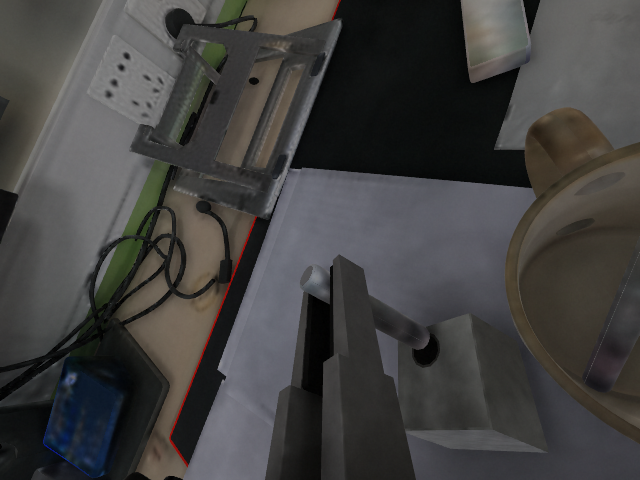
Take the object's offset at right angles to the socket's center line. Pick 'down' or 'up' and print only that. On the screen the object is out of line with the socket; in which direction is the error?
up
